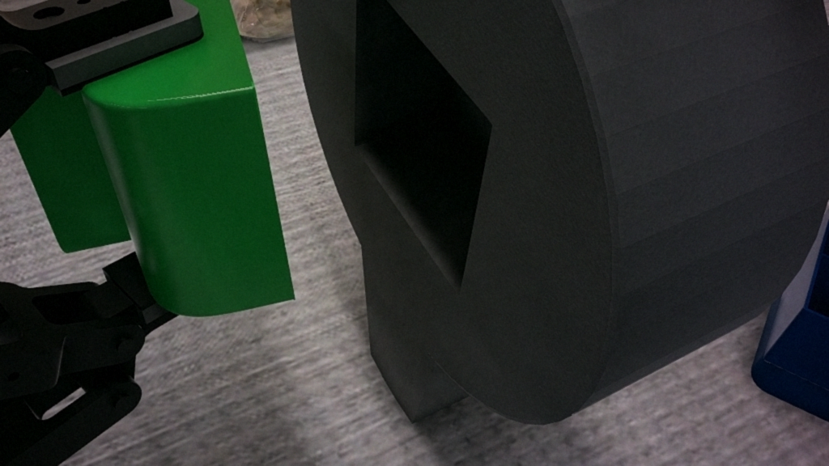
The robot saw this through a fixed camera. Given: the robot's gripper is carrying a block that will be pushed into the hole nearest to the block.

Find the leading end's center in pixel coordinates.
(259, 137)
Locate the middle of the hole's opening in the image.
(409, 137)
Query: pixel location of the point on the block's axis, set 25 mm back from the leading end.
(163, 155)
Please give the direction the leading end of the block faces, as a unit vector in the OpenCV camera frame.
[0.96, -0.21, 0.19]
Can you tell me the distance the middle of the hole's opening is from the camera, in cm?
21.3 cm
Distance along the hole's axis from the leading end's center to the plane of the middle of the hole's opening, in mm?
34.7 mm
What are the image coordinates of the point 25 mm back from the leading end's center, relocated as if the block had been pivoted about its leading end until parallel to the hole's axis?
(167, 166)
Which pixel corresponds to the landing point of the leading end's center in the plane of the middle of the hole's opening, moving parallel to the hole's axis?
(374, 100)
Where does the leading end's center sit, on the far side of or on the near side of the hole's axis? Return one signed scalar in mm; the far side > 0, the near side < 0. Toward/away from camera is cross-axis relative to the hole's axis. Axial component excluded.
16.3
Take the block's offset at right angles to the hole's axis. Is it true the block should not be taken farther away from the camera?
Yes
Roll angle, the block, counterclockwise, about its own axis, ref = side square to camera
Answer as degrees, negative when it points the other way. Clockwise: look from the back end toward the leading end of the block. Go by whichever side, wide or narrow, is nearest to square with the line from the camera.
-31.1
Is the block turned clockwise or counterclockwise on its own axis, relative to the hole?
Counterclockwise
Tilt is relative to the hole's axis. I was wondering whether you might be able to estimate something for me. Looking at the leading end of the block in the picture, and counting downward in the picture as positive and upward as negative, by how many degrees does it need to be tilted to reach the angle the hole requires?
-7.2°
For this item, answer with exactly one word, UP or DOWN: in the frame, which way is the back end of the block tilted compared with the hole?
UP
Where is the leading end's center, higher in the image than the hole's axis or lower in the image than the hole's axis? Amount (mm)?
12.4 mm higher
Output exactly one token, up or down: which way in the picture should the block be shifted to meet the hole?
down
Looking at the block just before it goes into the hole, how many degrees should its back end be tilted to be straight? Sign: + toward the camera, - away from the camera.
+10.6°
